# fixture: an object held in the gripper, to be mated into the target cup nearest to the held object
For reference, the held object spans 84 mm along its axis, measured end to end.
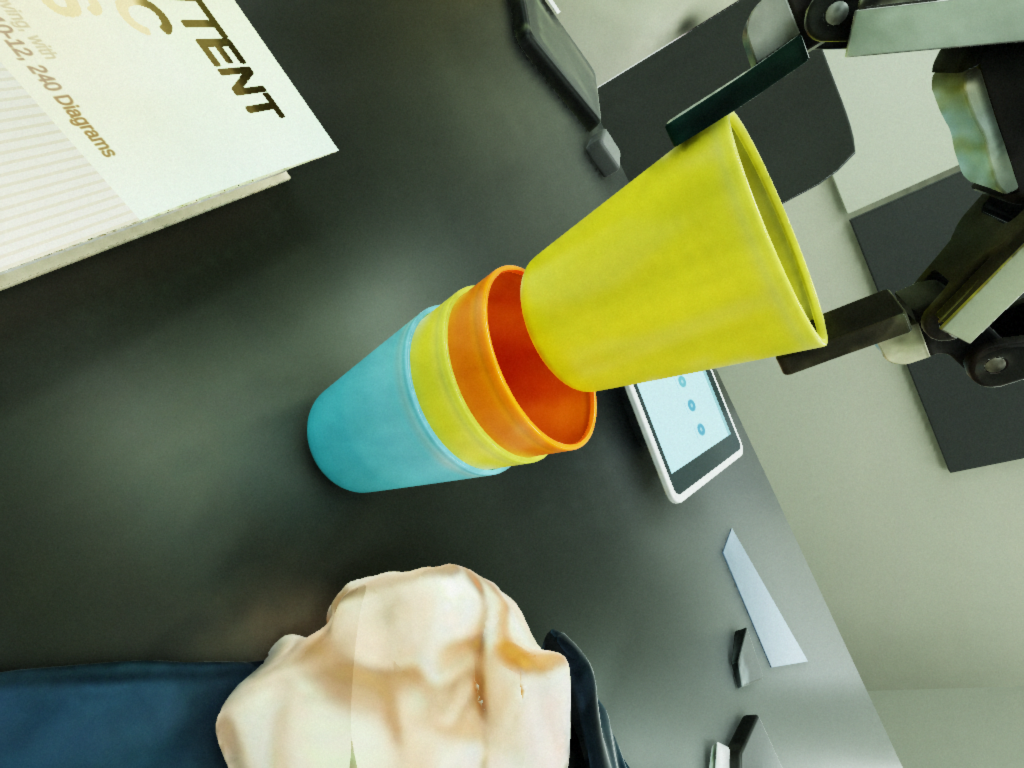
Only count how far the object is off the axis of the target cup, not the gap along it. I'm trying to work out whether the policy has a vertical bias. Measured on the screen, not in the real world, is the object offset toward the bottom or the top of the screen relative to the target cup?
Top

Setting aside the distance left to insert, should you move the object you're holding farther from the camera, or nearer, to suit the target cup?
Nearer

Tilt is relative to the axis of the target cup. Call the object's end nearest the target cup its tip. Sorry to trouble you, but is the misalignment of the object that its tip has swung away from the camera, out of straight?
Yes
